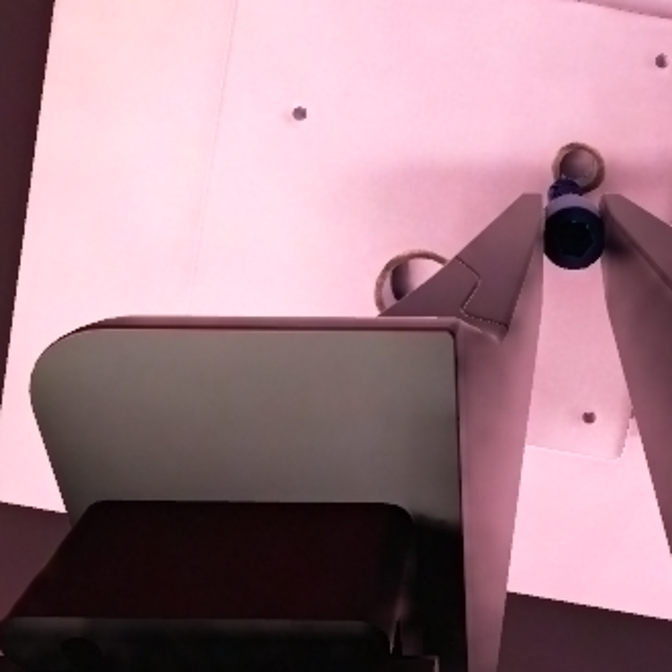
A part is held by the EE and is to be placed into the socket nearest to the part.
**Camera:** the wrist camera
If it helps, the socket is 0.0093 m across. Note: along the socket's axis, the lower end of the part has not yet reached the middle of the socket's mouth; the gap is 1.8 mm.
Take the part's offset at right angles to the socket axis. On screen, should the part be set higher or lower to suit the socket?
higher
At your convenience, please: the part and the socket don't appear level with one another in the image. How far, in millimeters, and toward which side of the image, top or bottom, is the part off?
Toward the bottom, 6 mm
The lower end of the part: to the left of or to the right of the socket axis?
left
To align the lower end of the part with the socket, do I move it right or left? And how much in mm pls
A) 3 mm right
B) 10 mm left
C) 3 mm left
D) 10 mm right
A
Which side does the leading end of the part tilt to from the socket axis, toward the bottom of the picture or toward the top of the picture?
up
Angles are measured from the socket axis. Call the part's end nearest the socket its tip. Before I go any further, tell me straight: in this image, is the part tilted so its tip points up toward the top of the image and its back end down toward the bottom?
Yes
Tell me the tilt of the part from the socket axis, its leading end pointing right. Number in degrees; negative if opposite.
0
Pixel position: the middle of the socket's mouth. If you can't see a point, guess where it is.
(578, 168)
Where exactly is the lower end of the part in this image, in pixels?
(564, 194)
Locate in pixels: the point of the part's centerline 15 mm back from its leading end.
(568, 215)
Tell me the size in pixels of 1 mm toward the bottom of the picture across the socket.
4.1
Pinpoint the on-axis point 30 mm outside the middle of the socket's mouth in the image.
(593, 199)
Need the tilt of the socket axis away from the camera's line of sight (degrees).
12°
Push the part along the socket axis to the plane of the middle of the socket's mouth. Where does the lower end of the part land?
(564, 192)
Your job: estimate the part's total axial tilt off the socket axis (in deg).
3°
